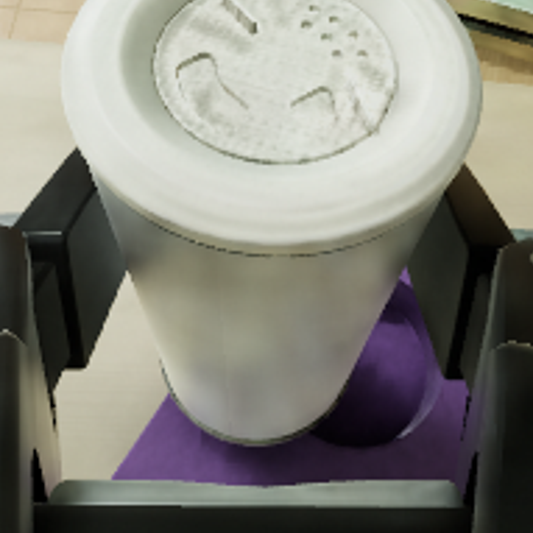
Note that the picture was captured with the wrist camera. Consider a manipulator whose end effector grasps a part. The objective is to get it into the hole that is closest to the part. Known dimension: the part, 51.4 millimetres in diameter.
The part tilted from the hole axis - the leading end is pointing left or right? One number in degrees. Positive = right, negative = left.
0
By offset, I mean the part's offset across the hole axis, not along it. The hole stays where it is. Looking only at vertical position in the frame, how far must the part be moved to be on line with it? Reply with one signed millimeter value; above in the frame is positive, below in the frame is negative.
+1.3 mm
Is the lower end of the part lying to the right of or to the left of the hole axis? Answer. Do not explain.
left
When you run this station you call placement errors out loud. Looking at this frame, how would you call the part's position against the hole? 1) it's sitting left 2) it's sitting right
1
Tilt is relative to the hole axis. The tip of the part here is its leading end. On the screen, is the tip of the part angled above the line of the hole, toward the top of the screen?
No
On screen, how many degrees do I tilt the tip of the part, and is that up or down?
5°, up
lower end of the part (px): x=258, y=345
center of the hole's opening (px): x=355, y=350
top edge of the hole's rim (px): x=352, y=264
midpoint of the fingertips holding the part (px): x=269, y=180
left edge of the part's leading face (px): x=160, y=343
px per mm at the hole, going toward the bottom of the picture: 3.5
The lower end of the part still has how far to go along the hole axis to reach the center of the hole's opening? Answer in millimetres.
Unclear at this size: probably 0 to 14 mm. A closer look would settle it.
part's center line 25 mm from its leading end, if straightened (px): x=261, y=319
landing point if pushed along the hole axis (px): x=257, y=353
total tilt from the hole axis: 5°
